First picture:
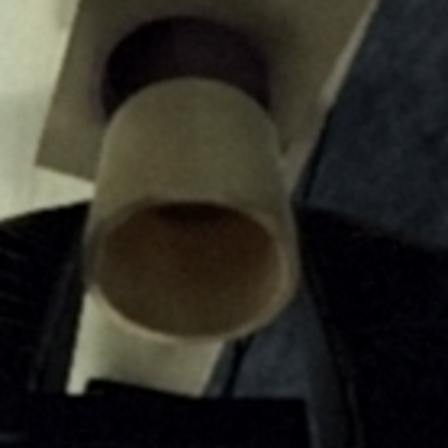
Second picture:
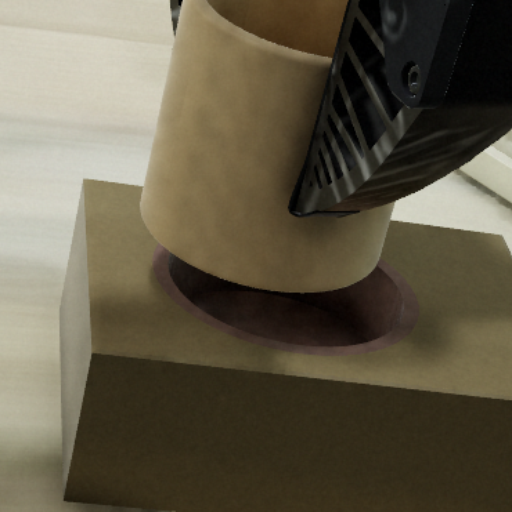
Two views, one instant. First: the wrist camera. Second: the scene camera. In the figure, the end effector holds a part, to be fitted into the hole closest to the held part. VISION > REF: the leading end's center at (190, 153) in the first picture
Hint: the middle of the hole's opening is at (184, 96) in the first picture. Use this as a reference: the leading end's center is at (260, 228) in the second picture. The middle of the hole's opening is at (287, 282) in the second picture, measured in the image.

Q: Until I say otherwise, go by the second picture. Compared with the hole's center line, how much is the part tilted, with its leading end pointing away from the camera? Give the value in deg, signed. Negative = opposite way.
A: +1
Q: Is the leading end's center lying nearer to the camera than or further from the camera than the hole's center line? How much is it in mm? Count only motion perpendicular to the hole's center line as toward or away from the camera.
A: 9.0 mm nearer
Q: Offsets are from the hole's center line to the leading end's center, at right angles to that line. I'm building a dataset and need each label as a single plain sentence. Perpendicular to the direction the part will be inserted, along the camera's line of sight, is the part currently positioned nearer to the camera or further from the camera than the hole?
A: It is positioned nearer to the camera.
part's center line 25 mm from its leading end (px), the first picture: (190, 200)
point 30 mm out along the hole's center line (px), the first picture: (180, 143)
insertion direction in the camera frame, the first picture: [0.06, -0.58, 0.82]
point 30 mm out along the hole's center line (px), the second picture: (313, 174)
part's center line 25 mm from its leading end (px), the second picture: (283, 135)
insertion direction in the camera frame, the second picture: [-0.22, 0.88, 0.43]
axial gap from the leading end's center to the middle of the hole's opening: 17.0 mm
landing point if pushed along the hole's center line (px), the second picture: (246, 290)
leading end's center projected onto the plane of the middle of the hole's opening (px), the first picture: (192, 126)
